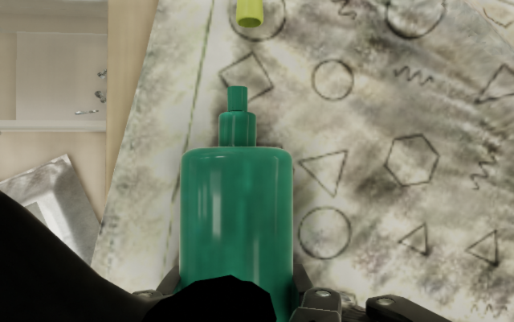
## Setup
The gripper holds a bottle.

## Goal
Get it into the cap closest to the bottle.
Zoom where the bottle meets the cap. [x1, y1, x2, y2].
[130, 0, 310, 180]
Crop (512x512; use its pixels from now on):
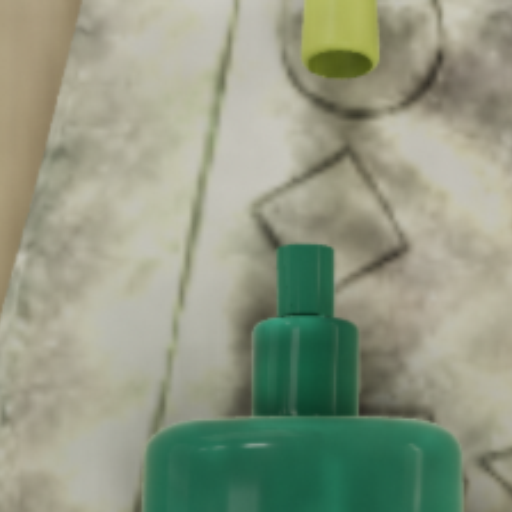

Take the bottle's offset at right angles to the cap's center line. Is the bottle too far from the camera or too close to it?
Too close to the camera, by 1.8 mm.

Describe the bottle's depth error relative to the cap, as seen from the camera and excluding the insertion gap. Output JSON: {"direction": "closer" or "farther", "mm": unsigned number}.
{"direction": "closer", "mm": 1.8}

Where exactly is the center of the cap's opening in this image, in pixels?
(340, 64)

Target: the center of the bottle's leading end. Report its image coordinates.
(305, 250)

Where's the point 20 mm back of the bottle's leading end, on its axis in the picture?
(305, 385)

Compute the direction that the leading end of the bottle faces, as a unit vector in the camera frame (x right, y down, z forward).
[0.00, -1.00, 0.02]

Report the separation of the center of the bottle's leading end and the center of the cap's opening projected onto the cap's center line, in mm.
28.5

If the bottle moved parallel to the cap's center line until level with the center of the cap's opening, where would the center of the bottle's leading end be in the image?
(306, 58)

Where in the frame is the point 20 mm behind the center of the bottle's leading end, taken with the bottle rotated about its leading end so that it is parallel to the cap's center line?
(304, 385)

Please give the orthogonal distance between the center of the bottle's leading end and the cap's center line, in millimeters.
5.3
